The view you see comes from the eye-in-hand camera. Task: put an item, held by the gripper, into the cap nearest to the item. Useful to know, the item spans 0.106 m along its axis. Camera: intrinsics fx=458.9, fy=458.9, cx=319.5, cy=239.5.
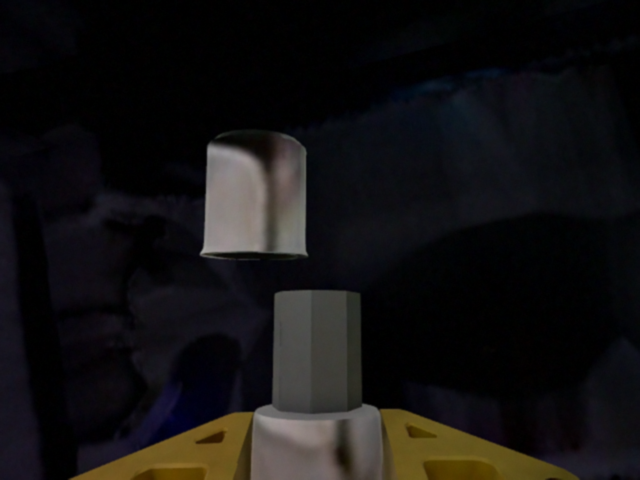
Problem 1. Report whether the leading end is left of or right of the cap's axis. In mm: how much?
13 mm right
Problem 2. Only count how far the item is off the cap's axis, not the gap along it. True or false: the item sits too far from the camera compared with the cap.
False
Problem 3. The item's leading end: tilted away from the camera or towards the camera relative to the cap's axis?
Away
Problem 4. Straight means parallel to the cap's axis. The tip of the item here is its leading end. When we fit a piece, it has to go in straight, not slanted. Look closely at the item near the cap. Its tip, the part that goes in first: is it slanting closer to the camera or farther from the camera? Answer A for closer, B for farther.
B
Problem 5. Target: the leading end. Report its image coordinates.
(317, 293)
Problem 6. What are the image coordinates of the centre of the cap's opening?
(255, 256)
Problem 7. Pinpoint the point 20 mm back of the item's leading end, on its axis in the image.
(317, 396)
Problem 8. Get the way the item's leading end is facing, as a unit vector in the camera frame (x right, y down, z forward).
[-0.01, -0.98, 0.20]
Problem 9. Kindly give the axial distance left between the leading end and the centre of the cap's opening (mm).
8
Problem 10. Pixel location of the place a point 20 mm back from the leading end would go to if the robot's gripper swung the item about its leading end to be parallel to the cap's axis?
(316, 394)
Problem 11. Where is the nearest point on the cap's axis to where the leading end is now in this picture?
(254, 292)
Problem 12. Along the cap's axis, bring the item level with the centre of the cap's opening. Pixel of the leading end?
(317, 253)
